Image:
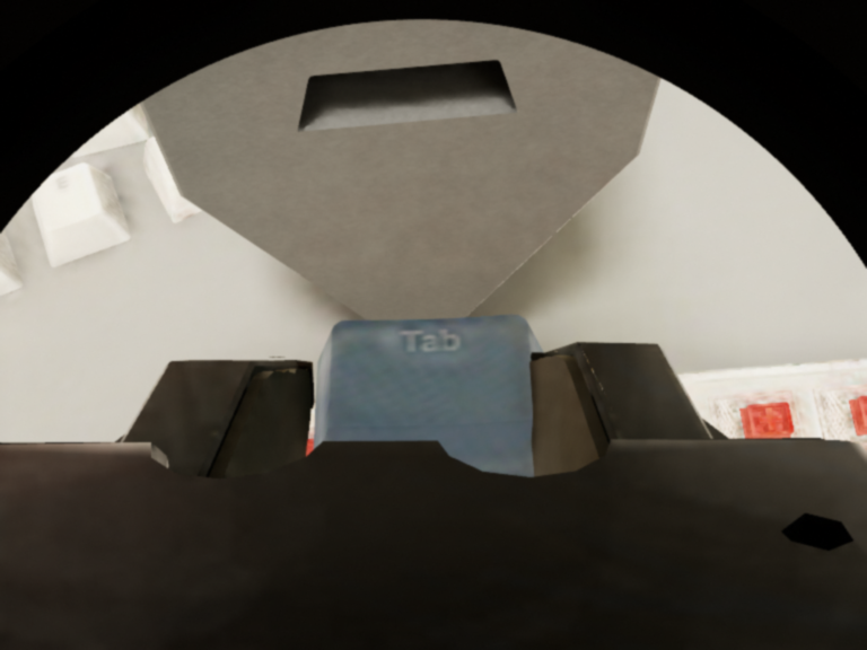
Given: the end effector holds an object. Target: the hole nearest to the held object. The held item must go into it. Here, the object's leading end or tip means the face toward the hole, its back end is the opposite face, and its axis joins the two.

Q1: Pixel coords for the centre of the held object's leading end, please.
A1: (430, 332)
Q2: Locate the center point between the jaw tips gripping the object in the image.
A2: (430, 378)
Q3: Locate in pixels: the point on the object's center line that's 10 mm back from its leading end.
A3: (432, 405)
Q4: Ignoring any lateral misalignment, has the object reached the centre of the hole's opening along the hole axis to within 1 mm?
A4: No
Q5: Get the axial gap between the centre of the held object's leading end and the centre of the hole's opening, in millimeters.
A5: 33.1 mm
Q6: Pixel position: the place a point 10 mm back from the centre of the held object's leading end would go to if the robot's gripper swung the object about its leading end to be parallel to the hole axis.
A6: (438, 410)
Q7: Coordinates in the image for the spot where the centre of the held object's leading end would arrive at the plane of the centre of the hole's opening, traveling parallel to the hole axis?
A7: (406, 106)
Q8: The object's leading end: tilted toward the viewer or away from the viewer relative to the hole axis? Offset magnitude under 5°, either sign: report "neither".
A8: Away
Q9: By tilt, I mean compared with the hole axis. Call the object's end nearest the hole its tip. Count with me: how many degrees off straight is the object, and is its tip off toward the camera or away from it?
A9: 10 degrees, away from the camera.
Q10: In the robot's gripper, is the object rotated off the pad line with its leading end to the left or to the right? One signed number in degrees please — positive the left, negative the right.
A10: 2
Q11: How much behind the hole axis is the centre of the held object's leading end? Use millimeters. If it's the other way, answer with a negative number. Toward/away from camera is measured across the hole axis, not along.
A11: 2.2
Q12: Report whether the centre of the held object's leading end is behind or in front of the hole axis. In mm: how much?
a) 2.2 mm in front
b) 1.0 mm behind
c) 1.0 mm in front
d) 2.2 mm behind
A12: d
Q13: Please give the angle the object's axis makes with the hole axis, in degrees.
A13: 10°
